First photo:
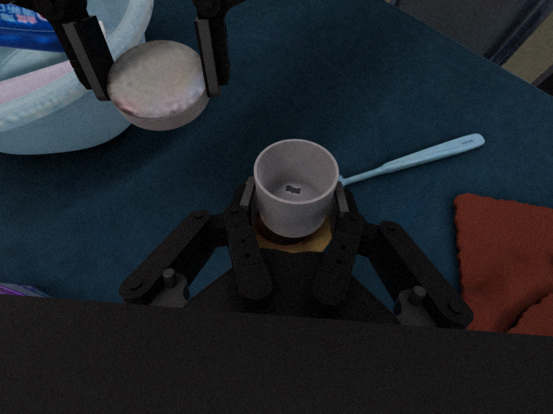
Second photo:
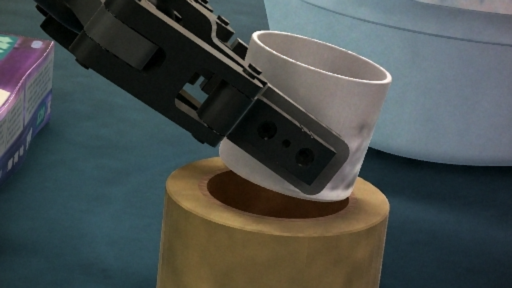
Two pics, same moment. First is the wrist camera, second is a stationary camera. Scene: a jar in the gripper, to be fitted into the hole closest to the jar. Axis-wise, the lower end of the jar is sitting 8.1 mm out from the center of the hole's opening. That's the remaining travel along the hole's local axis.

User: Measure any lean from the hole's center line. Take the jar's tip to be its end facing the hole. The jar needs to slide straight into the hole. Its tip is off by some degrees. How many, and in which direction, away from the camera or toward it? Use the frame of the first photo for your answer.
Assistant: 11 degrees, toward the camera.
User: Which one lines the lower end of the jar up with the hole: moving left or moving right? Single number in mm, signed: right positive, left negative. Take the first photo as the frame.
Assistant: -5
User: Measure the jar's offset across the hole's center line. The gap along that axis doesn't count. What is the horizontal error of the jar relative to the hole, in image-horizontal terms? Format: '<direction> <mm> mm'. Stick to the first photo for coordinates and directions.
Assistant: right 5 mm
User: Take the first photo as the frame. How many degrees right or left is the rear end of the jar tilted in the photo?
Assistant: 2° left.
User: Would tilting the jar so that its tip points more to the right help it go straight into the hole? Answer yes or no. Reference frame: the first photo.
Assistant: no
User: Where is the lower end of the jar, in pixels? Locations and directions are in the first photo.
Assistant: (292, 209)
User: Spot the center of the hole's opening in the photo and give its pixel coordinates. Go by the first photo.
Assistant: (284, 212)
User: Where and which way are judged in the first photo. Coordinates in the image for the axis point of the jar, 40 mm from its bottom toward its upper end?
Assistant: (295, 173)
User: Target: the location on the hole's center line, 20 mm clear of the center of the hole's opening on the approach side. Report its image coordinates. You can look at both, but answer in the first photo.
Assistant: (285, 202)
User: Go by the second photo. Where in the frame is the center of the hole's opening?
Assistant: (277, 192)
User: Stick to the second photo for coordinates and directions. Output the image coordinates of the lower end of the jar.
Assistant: (283, 176)
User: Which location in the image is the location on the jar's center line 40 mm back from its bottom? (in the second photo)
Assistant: (318, 68)
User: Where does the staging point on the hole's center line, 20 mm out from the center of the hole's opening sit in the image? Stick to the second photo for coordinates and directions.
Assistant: (284, 138)
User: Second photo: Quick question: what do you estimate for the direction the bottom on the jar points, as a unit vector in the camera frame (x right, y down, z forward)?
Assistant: [-0.29, 0.92, 0.25]
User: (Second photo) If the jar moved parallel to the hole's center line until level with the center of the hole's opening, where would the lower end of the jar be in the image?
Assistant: (281, 197)
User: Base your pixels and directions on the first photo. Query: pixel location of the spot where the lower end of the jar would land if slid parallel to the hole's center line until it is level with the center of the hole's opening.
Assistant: (291, 212)
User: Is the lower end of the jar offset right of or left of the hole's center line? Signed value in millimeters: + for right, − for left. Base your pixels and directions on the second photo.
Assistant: 1
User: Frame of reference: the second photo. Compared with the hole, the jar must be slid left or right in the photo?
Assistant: Left
